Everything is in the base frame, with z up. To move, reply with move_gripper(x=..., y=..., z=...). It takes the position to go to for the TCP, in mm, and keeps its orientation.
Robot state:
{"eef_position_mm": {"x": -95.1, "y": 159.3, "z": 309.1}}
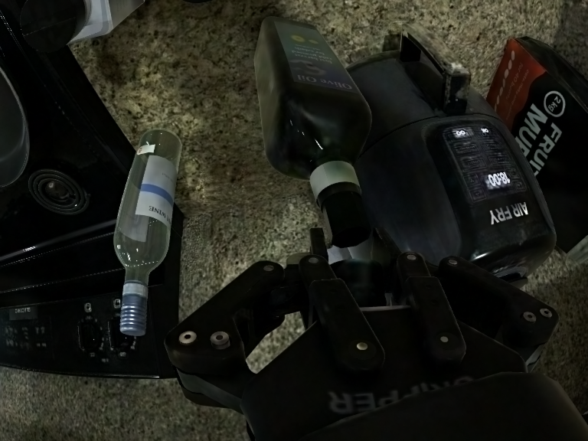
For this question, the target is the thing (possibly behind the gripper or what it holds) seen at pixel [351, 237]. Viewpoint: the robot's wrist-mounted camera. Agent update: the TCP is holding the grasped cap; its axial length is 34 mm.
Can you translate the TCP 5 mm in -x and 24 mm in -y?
move_gripper(x=-100.1, y=135.3, z=309.1)
